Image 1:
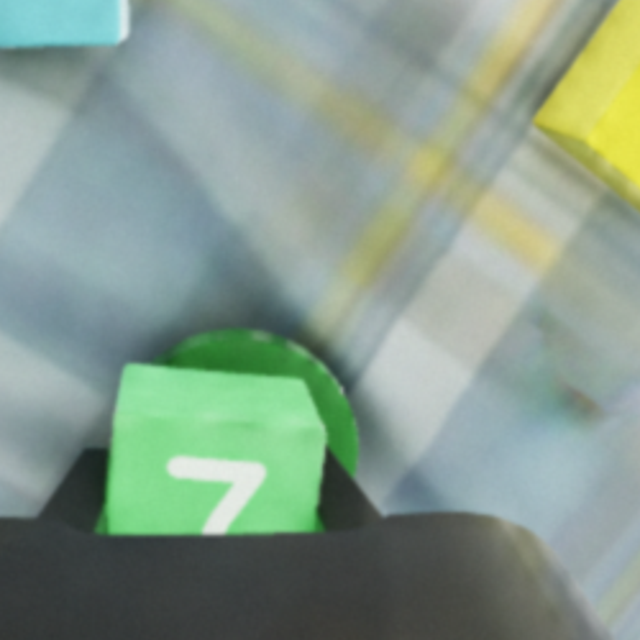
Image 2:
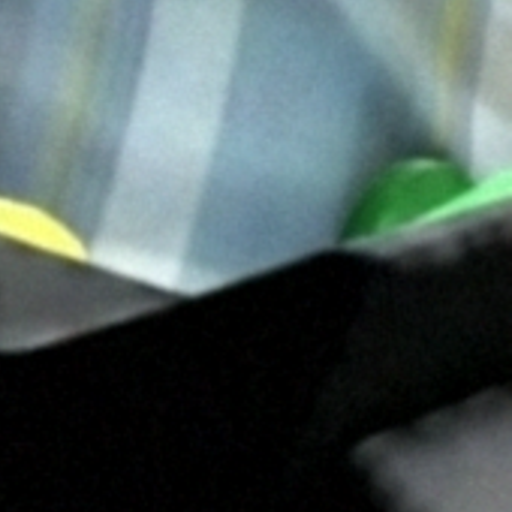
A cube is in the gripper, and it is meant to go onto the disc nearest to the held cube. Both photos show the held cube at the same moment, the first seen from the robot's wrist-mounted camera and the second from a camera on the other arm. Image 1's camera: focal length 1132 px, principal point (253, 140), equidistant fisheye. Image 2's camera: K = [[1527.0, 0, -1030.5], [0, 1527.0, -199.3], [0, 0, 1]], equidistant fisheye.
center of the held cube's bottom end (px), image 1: (206, 455)
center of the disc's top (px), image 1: (237, 456)
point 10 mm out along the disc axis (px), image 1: (240, 478)
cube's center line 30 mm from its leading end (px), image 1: (211, 521)
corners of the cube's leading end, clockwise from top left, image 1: (124, 361), (305, 377), (285, 543), (110, 529)
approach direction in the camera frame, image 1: [-0.07, -0.12, 0.99]
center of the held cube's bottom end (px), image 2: (461, 292)
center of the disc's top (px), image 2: (427, 300)
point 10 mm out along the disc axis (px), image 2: (471, 307)
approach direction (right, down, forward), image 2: [0.01, 0.13, 0.99]
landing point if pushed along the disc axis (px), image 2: (406, 283)
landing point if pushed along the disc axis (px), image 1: (204, 428)
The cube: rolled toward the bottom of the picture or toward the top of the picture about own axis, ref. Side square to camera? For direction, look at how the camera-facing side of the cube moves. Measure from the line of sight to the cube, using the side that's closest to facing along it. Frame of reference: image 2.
down
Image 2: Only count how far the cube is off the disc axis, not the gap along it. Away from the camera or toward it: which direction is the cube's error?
Toward the camera.
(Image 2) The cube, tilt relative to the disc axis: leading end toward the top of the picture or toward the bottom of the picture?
down
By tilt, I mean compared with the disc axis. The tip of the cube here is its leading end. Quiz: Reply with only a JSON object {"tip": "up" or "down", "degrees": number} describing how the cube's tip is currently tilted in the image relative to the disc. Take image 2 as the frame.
{"tip": "down", "degrees": 4}
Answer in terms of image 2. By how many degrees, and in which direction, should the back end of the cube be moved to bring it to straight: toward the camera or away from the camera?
2°, away from the camera
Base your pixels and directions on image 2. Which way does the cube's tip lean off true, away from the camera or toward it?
Away
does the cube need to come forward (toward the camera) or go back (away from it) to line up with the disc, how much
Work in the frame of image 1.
back, 6 mm
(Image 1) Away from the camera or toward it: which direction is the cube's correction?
Away from the camera.
